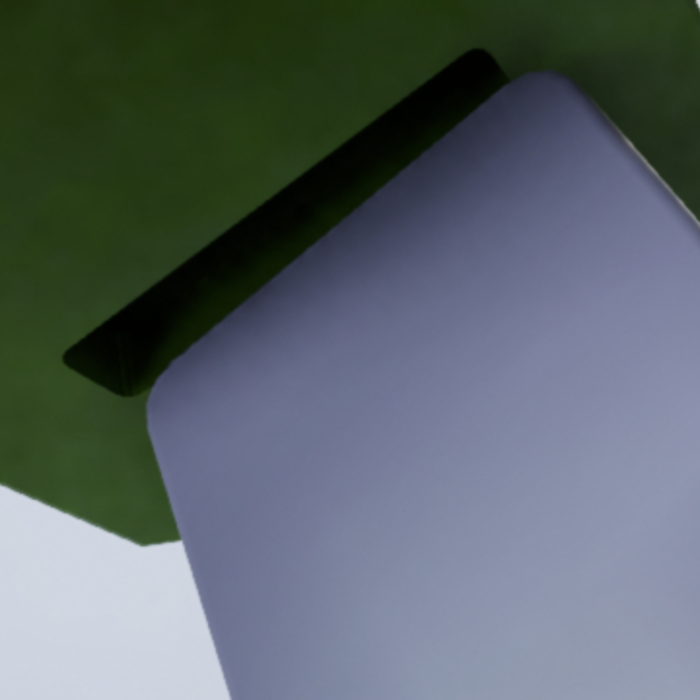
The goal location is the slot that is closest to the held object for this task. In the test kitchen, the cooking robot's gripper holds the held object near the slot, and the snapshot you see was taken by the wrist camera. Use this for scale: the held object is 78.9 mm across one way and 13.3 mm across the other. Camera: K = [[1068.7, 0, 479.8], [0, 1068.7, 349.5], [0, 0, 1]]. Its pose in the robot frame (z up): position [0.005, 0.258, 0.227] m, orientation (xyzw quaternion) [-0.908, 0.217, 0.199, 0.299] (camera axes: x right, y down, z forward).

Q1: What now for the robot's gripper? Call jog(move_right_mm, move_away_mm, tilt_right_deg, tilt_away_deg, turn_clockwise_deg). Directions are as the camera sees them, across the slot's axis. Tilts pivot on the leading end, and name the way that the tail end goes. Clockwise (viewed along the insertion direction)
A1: jog(-8.7, 1.4, -6, -2, 1)

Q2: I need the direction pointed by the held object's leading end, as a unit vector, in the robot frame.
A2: [-0.12, 0.99, 0.07]

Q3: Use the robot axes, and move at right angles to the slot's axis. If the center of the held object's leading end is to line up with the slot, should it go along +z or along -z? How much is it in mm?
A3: +z, 2.1 mm

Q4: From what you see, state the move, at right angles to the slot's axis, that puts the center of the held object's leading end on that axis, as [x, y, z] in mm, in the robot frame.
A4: [-8.5, -0.4, 2.1]

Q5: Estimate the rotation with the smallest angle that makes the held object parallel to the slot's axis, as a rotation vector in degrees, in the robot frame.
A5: [-4, 0, -5]
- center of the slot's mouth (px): (289, 237)
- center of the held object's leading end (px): (353, 244)
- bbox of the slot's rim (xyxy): [54, 40, 532, 401]
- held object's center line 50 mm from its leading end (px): (495, 507)
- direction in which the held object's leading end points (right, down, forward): [-0.41, -0.69, 0.60]
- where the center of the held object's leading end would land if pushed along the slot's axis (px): (341, 213)
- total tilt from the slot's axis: 6°
